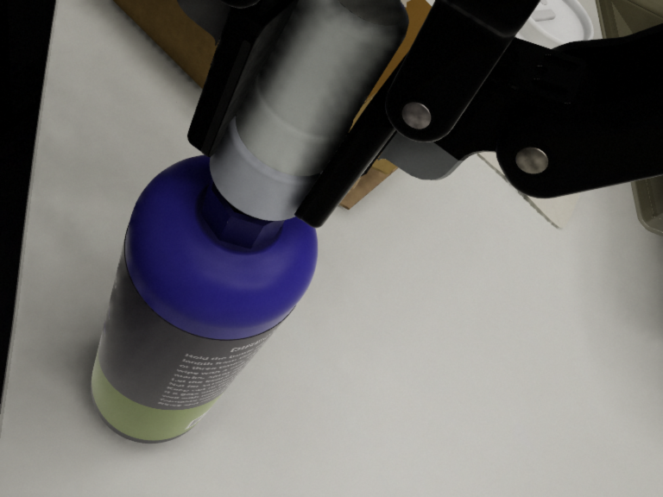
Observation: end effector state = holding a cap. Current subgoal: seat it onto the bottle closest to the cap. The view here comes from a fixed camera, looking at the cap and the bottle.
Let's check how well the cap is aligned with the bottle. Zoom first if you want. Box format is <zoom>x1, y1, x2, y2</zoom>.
<zoom>100, 0, 410, 310</zoom>
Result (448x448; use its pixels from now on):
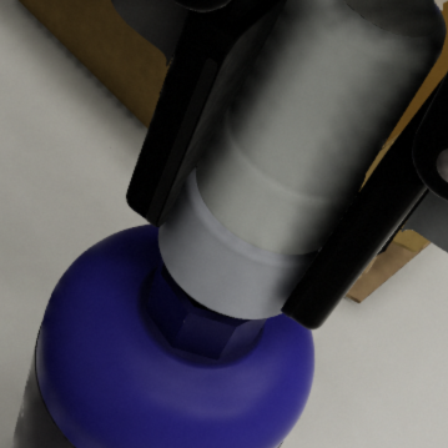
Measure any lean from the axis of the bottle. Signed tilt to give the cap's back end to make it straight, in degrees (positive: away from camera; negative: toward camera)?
-5°
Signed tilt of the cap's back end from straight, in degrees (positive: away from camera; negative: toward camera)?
+5°
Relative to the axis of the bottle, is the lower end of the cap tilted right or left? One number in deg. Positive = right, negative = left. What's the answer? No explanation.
-2
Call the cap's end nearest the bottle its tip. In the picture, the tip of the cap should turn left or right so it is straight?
right
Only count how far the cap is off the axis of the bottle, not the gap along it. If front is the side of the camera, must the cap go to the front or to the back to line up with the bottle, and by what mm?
To the front, 2.9 mm.
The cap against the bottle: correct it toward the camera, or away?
toward the camera
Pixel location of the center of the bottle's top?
(222, 272)
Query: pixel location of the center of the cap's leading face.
(233, 256)
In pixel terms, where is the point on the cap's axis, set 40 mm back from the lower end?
(342, 65)
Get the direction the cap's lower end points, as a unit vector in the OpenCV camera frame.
[-0.43, 0.53, 0.73]
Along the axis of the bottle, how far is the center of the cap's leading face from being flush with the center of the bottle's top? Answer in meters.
0.0012 m
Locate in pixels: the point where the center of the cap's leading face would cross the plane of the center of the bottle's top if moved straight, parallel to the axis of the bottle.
(231, 260)
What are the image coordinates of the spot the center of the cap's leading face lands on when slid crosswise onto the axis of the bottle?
(224, 268)
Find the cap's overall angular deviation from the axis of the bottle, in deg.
6 deg
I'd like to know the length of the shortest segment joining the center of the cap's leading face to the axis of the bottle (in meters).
0.0030 m
